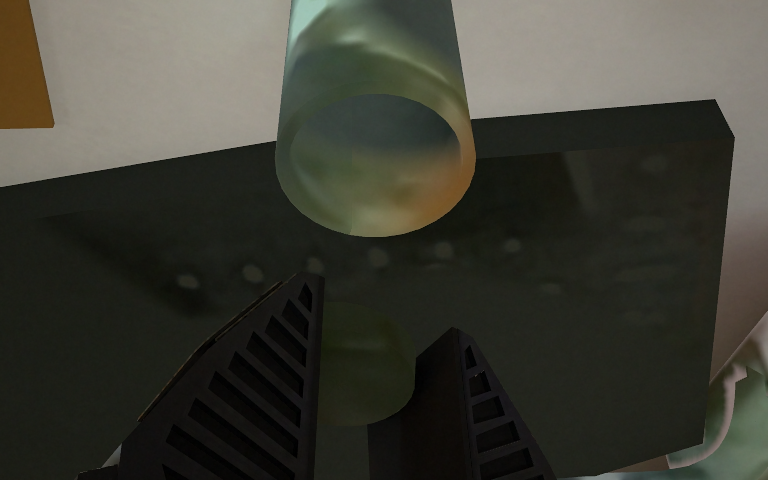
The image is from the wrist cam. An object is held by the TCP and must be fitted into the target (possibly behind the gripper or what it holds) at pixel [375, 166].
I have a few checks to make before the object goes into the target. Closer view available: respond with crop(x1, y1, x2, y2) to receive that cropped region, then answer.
crop(80, 20, 540, 480)
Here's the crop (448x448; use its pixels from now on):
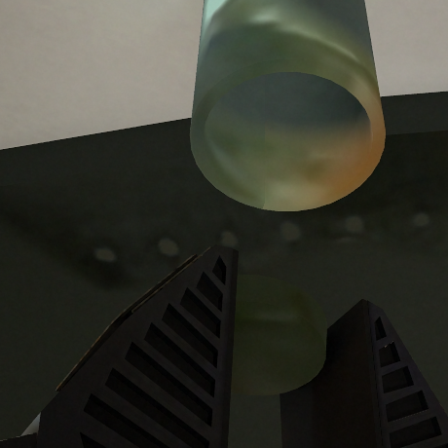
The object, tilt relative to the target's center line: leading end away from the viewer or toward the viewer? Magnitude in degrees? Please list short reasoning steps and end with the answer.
If it were straight, the object would be seen about 52° from end-on
It's seen about 51° from end-on
Its rear end leans 52 - 51 = 1° toward the viewer, so its leading end points away from the viewer
=> away, 1°
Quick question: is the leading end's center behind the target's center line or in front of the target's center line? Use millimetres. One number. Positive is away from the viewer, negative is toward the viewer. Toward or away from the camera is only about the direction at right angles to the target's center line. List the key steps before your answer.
Leading end at (254, 322), target at (288, 142)
Gap along the axis ≈ 32.2 mm
Pushed straight in, it lands at (256, 199)
Its miss has a component of 56.7 px away from the viewer
Scale that way ≈ 3.76 px/mm
Offset = 56.7 / 3.76 = 15.1 mm
=> 15.1
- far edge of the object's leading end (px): (255, 366)
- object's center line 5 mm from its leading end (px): (252, 344)
